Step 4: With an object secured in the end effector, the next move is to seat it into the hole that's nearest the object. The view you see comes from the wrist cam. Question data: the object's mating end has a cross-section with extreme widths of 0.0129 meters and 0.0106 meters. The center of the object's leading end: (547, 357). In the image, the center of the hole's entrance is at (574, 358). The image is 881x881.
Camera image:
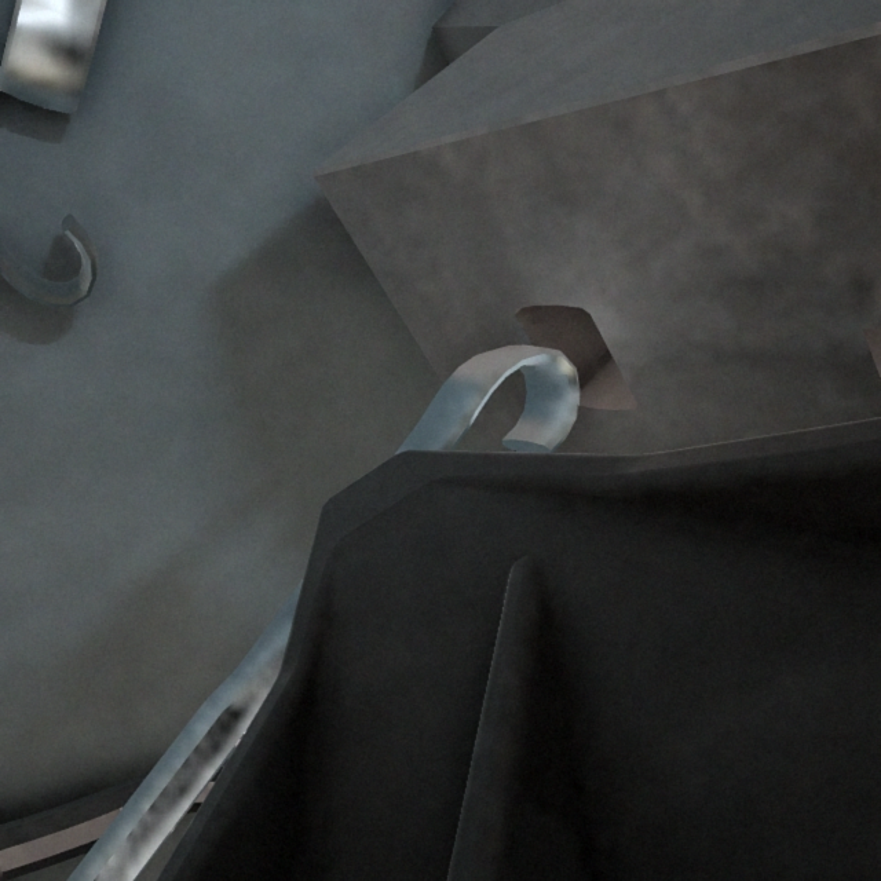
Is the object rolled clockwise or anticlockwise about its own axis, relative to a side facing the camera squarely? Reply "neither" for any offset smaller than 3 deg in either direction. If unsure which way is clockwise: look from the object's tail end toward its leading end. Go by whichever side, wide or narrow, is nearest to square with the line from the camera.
clockwise
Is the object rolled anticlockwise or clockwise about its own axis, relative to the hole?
anticlockwise
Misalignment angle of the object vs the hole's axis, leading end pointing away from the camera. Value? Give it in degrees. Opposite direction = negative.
-8
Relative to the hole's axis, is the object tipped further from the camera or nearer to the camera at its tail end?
further
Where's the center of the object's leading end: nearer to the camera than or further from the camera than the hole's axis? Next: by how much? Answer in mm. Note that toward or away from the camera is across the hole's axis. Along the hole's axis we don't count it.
3.0 mm further
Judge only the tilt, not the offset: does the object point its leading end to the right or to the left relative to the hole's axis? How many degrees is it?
8 deg left
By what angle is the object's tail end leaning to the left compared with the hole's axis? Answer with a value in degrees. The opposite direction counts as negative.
-8
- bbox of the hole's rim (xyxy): [509, 304, 642, 413]
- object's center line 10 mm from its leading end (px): (498, 422)
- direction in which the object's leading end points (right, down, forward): [0.59, -0.77, 0.25]
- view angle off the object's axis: 68 deg
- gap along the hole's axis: 0.6 mm
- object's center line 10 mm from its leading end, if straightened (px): (493, 411)
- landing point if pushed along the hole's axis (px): (550, 353)
